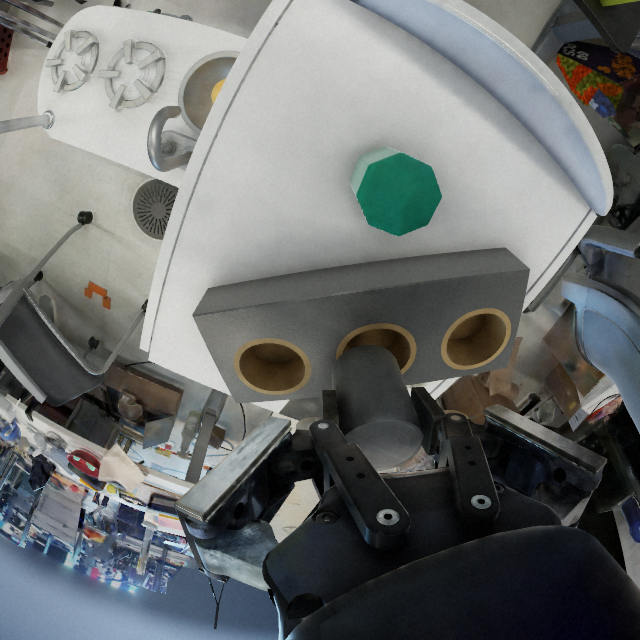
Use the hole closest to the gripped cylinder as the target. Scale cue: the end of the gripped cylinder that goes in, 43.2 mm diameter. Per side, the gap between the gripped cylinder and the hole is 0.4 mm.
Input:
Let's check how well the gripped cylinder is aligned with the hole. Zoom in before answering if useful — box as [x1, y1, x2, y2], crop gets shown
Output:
[230, 300, 460, 530]
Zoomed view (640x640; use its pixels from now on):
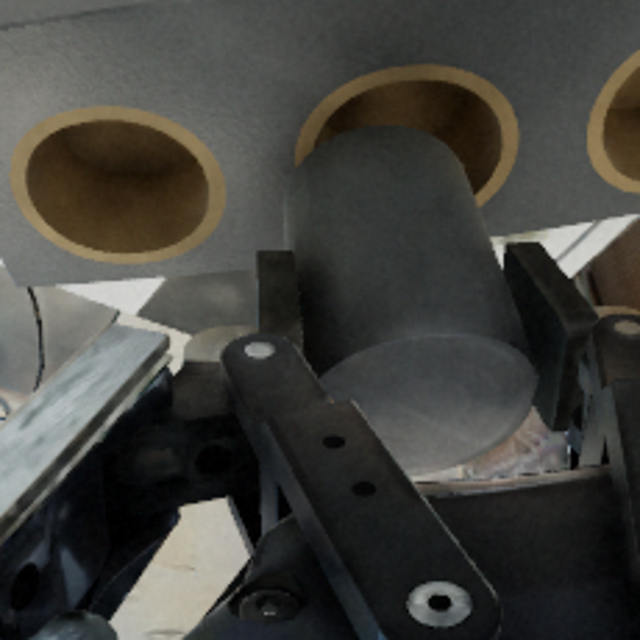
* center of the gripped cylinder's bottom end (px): (375, 200)
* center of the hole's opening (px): (408, 157)
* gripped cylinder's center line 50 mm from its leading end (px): (409, 364)
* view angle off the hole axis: 43°
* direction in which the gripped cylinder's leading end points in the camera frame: [-0.01, -0.48, 0.88]
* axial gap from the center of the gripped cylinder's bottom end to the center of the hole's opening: 4.6 mm
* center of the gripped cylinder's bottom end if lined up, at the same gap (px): (411, 170)
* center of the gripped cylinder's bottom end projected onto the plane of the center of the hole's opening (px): (374, 186)

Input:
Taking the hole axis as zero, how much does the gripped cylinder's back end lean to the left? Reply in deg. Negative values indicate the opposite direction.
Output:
-3

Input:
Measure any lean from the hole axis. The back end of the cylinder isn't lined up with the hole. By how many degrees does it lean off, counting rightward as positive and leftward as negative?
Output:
+3°

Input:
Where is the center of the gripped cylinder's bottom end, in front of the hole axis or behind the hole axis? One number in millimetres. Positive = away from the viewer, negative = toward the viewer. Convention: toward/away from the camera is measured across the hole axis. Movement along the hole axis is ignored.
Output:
7.3

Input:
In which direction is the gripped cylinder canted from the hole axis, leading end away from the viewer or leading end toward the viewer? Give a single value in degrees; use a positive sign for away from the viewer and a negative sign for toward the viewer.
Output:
6

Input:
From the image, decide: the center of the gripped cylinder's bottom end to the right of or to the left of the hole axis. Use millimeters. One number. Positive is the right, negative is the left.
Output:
-8.9
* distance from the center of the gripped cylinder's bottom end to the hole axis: 11.5 mm
